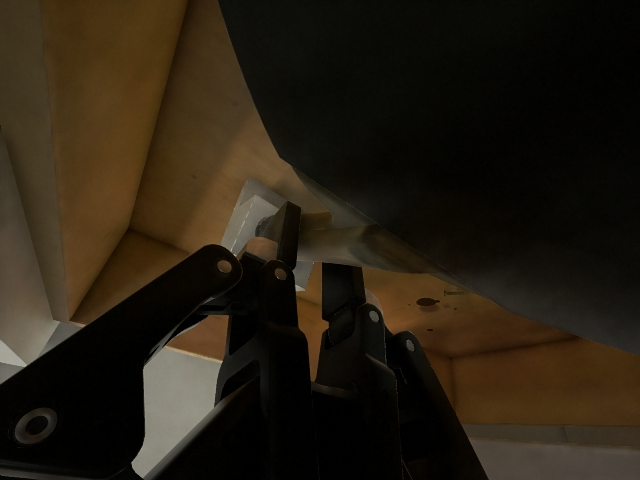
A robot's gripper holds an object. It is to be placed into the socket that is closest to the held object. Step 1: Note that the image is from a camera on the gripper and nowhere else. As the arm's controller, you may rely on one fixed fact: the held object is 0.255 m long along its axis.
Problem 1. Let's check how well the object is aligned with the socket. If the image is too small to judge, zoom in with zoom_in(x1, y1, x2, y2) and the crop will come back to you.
zoom_in(230, 50, 530, 350)
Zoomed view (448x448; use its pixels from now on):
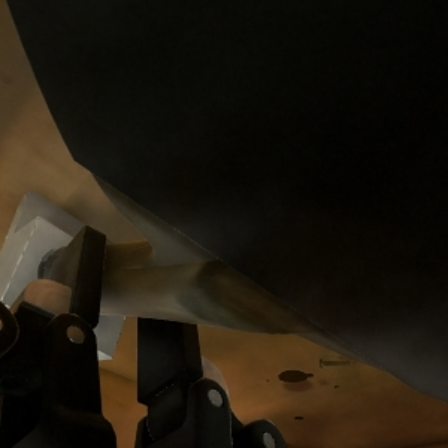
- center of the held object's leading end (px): (82, 280)
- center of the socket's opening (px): (76, 282)
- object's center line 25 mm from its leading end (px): (111, 280)
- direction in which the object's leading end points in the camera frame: [-0.49, -0.01, 0.87]
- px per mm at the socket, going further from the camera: 2.2
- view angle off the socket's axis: 32 degrees
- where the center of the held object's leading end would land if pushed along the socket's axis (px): (76, 283)
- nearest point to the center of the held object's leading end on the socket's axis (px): (82, 280)
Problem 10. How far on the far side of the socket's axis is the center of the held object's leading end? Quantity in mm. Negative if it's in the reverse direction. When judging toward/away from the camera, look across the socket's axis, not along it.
0.1
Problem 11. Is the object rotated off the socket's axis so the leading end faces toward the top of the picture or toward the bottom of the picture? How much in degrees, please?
8 degrees up
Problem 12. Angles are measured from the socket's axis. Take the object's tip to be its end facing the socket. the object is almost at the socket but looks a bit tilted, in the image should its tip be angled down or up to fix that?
its tip should be angled down.
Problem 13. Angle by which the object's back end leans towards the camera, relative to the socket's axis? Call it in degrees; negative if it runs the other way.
11
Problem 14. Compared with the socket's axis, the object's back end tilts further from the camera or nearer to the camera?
nearer
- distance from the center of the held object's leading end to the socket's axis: 0.1 mm
